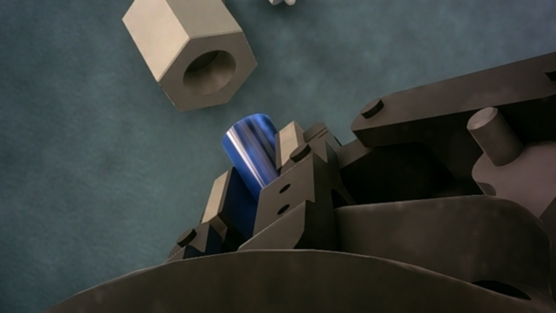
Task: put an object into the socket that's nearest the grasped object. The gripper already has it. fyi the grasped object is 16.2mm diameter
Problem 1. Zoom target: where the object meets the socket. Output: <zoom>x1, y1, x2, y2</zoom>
<zoom>80, 0, 350, 270</zoom>
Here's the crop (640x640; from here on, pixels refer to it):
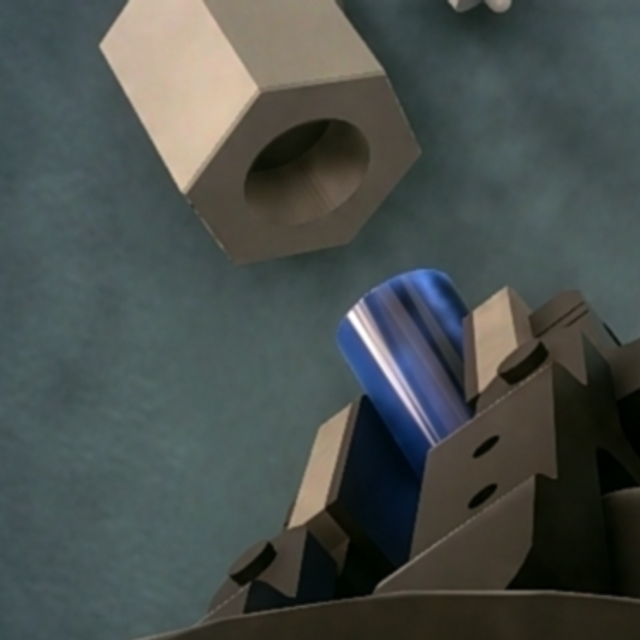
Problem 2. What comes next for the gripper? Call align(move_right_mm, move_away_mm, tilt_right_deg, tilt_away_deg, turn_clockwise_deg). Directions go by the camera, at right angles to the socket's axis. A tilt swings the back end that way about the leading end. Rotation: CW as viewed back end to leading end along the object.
align(0.2, 5.0, 1, -7, 0)
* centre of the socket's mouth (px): x=307, y=173
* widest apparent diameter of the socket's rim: 137 px
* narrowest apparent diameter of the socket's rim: 92 px
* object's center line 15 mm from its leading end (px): x=452, y=405
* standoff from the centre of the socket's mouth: 31 mm
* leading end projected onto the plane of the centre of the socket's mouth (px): x=293, y=153
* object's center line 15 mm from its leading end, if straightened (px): x=449, y=399
